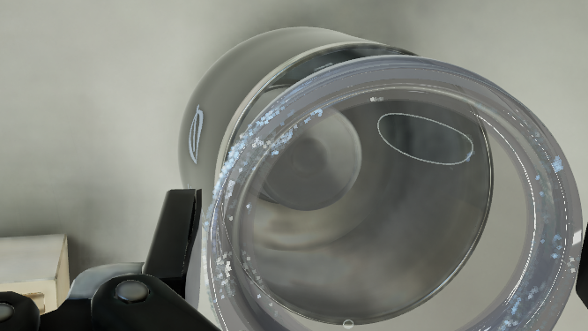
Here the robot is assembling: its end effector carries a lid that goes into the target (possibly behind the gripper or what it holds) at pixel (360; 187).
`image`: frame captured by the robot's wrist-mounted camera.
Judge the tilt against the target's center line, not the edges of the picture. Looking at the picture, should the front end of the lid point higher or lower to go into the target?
lower
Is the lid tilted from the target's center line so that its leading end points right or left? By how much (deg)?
Right, 10 deg
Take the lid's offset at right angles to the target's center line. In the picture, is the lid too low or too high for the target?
It's too high in the picture.
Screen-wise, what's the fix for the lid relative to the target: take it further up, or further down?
Take it further down on the screen.
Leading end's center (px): (382, 217)
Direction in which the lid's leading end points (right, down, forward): [0.00, -0.32, 0.95]
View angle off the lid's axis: 26 deg
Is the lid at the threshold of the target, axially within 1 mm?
No
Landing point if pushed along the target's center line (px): (331, 183)
